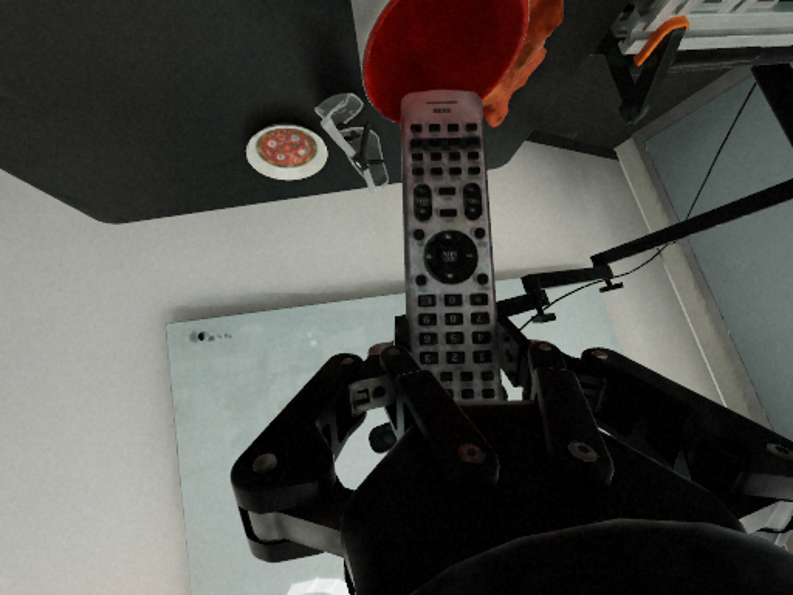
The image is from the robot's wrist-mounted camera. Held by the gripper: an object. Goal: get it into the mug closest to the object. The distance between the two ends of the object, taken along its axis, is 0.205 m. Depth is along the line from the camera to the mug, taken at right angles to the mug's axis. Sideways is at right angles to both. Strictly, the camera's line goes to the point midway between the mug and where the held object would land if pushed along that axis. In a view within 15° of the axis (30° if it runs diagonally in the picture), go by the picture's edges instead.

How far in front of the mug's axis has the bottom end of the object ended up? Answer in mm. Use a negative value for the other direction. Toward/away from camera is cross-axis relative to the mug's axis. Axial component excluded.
-16.9
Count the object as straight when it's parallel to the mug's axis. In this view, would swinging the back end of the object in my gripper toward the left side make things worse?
Yes
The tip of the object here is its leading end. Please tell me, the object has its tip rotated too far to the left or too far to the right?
Too far to the right.
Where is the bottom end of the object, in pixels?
(438, 97)
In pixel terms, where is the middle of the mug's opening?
(443, 64)
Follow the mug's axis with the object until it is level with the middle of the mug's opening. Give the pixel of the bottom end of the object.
(437, 93)
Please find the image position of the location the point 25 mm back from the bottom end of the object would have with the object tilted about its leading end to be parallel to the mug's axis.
(449, 133)
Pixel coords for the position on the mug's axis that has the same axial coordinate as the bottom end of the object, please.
(444, 68)
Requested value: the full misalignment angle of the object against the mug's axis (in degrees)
12°
